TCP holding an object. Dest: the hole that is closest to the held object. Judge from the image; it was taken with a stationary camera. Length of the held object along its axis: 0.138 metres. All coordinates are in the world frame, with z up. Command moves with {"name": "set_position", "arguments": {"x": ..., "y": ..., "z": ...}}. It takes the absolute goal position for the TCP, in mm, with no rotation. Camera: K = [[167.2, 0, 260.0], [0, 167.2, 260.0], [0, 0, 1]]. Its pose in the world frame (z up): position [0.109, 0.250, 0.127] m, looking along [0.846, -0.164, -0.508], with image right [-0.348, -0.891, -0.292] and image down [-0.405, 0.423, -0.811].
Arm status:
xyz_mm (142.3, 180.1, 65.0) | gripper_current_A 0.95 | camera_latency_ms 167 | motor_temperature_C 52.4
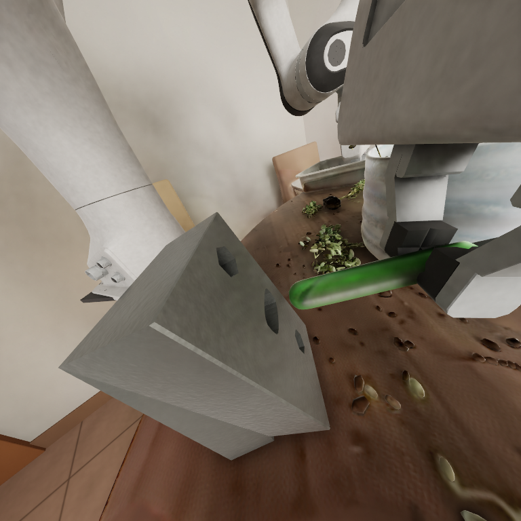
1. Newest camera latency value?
167 ms

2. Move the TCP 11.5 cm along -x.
{"name": "set_position", "arguments": {"x": 27.3, "y": 180.1, "z": 65.0}}
